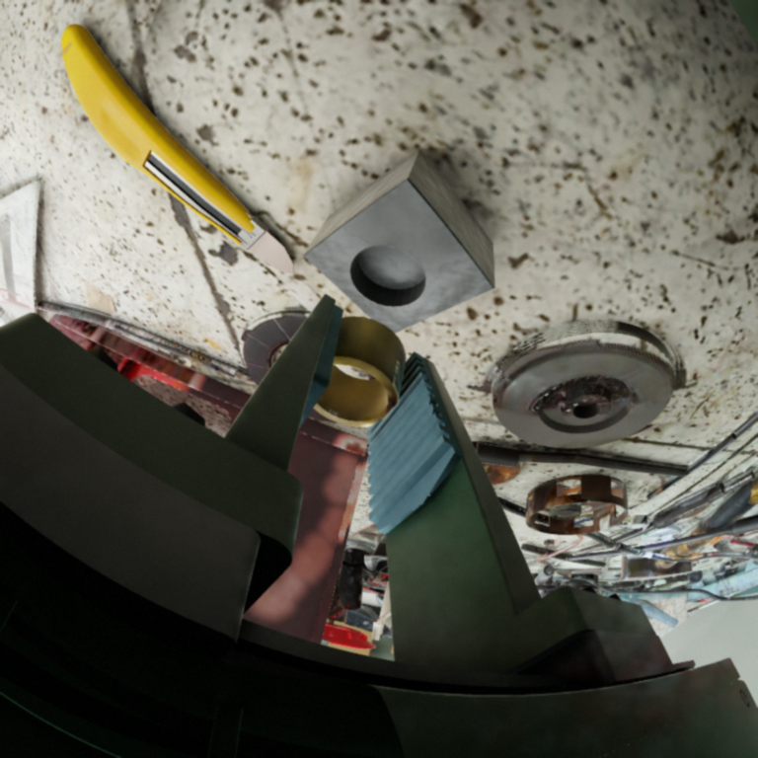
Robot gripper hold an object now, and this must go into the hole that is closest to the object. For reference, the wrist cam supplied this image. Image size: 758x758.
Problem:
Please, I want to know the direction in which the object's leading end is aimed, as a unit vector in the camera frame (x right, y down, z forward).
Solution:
[0.17, -0.68, 0.71]

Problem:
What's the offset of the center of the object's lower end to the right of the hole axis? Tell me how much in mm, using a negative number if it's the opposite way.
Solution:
-0.6

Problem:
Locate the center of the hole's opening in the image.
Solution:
(387, 277)

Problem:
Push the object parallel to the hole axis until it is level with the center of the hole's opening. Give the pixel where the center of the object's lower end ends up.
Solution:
(385, 277)

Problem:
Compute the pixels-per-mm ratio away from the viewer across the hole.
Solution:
2.2

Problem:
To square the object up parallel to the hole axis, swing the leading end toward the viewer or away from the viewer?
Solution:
Toward

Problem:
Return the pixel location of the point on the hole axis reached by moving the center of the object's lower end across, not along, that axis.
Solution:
(363, 353)

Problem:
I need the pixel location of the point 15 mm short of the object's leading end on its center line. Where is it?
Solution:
(349, 389)

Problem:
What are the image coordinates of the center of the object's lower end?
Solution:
(361, 353)

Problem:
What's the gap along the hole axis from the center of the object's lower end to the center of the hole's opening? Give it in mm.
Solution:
36.6 mm
